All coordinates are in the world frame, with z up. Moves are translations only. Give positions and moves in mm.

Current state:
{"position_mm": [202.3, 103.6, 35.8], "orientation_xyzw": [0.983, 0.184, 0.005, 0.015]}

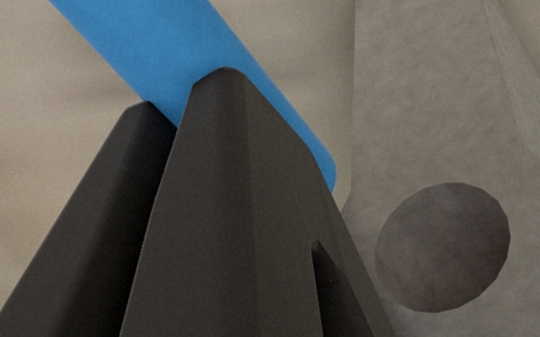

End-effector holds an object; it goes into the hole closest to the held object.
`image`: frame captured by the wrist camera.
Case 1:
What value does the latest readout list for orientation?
[0.983, 0.184, 0.005, 0.015]
